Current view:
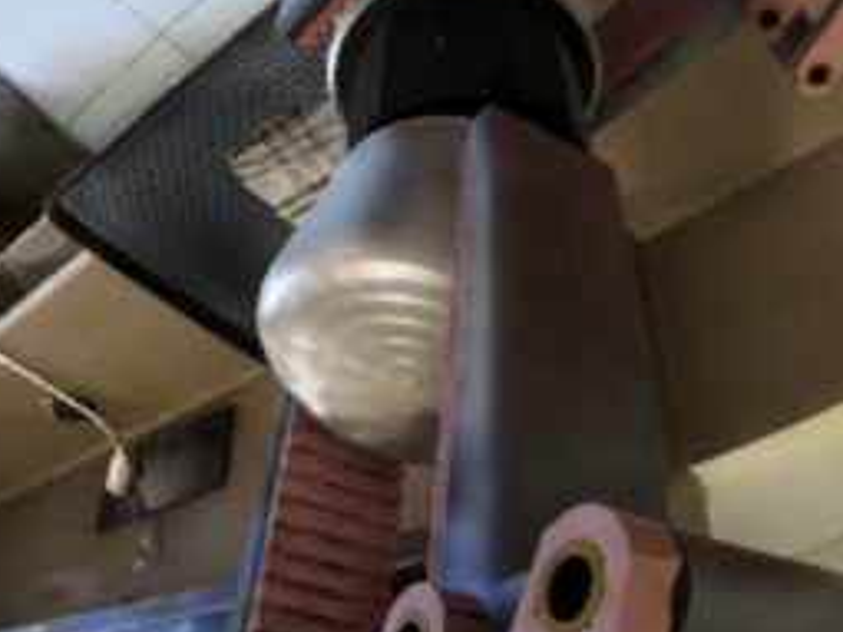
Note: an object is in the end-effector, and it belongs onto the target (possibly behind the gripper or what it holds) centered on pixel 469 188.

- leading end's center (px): (466, 235)
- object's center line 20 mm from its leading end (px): (433, 328)
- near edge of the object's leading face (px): (464, 115)
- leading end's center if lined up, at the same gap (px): (470, 215)
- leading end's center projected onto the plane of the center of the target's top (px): (465, 208)

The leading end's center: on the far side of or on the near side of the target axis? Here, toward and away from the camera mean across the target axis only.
far side

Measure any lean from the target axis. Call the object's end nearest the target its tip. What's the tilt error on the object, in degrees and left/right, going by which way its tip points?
14.5° right

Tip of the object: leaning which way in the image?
Right

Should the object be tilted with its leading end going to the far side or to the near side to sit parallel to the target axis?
near side

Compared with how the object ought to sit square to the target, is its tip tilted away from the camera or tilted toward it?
Away from the camera

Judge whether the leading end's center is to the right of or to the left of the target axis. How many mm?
1 mm left
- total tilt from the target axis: 15.2 degrees
